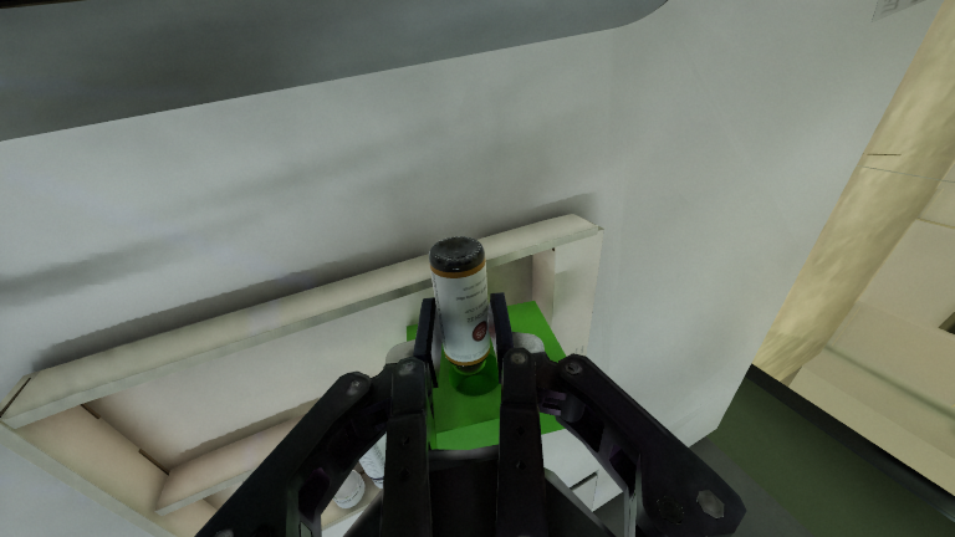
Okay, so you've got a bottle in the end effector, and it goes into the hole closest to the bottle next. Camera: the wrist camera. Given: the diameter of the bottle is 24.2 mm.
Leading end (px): (468, 361)
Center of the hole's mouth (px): (475, 372)
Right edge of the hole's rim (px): (502, 368)
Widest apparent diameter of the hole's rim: 55 px
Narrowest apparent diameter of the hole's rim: 44 px
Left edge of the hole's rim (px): (448, 376)
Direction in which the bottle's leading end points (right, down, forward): [0.06, 0.83, 0.55]
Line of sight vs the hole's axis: 39°
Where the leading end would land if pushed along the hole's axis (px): (469, 366)
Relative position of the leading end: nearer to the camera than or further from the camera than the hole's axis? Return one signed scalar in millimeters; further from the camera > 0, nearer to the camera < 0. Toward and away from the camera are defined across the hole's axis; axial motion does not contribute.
4.4
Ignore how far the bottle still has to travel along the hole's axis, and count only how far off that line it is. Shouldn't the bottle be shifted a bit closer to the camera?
Yes
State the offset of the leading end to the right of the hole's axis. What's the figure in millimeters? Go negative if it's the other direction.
-2.7
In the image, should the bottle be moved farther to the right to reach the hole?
Yes
